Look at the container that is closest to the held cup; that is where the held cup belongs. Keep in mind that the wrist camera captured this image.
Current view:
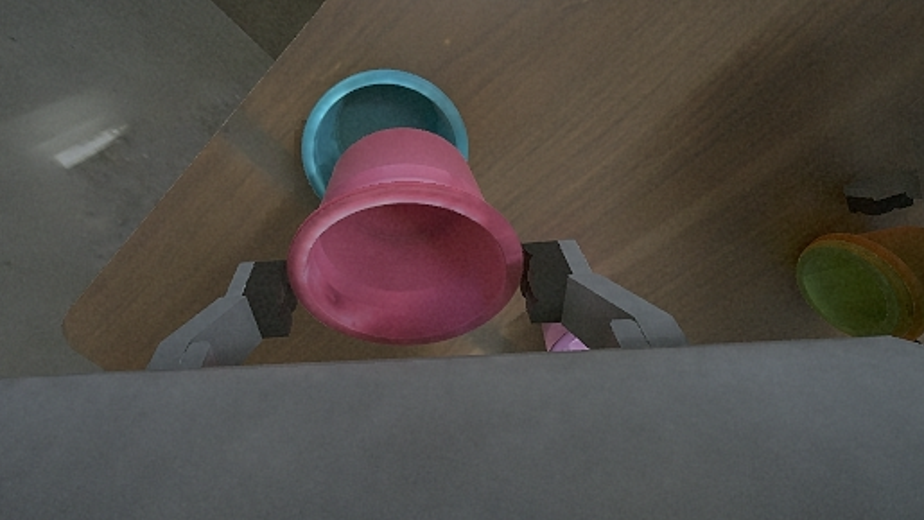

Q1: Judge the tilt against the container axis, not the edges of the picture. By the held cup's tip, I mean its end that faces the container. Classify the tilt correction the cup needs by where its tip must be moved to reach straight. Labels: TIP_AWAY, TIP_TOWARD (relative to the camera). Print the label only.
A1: TIP_AWAY
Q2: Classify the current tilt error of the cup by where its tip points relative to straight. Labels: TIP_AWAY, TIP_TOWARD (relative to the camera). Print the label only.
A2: TIP_TOWARD
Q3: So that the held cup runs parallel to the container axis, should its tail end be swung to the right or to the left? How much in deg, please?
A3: Left, 2 degrees
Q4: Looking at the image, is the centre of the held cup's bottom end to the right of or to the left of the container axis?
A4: Right
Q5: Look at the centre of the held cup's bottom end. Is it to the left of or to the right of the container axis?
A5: Right
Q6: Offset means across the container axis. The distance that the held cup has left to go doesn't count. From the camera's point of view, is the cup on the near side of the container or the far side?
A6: The near side.
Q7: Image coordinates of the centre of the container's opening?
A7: (384, 157)
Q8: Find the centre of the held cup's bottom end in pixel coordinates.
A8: (400, 187)
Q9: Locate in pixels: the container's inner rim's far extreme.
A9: (381, 221)
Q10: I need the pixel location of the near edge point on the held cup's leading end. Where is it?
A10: (405, 126)
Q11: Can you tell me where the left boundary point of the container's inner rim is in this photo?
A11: (312, 153)
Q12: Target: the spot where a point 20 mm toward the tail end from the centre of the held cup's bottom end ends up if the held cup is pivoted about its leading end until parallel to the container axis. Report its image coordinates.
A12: (400, 211)
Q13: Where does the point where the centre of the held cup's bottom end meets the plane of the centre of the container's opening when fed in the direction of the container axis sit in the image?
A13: (400, 154)
